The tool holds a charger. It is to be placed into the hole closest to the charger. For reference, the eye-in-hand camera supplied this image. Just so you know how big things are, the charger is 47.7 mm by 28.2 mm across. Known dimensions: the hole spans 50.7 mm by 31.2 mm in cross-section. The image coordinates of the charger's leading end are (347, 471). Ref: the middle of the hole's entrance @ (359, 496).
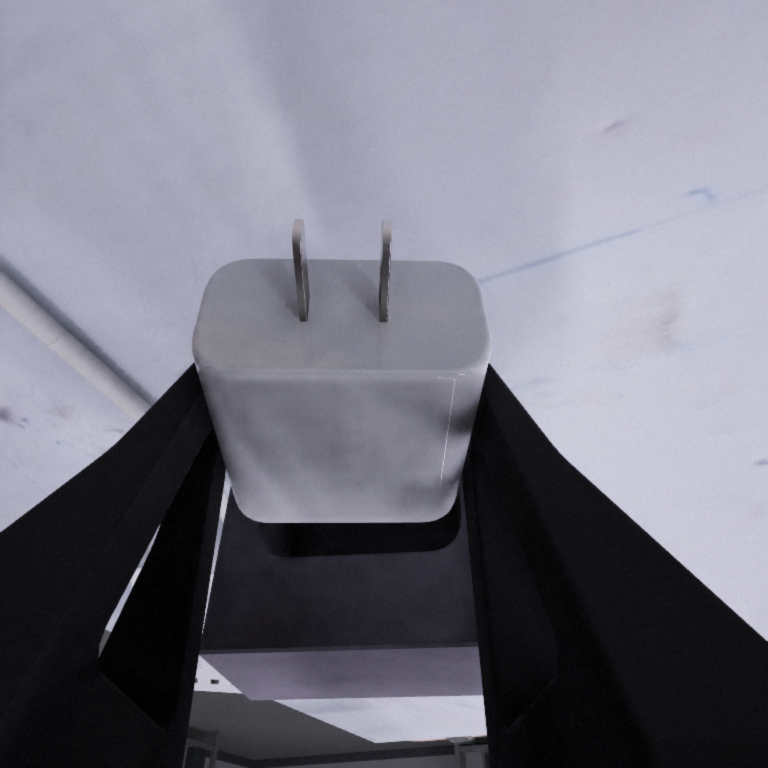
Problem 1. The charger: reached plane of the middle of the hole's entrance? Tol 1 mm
No
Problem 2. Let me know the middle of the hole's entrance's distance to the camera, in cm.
15.7 cm
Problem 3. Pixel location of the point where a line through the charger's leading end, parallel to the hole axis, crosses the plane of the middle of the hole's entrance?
(359, 513)
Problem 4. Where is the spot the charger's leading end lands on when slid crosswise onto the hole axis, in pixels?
(347, 452)
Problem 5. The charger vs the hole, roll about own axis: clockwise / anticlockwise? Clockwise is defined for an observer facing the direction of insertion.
Anticlockwise
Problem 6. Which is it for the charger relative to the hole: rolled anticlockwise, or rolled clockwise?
Anticlockwise
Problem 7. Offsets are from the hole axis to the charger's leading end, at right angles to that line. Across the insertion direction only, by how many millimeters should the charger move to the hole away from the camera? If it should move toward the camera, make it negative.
+5 mm
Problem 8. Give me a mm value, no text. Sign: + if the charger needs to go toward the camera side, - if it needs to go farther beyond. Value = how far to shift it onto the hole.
-5
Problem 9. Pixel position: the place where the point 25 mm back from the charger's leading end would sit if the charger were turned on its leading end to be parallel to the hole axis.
(327, 402)
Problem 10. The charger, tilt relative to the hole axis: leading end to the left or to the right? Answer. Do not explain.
Left
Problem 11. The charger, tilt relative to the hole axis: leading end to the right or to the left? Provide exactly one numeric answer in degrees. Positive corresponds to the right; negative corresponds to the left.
-8
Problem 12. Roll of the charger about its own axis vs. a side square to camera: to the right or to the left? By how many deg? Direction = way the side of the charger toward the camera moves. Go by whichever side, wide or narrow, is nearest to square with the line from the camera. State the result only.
Left, 2 deg
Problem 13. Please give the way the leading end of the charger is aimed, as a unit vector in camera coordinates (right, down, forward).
[-0.03, 0.65, 0.75]
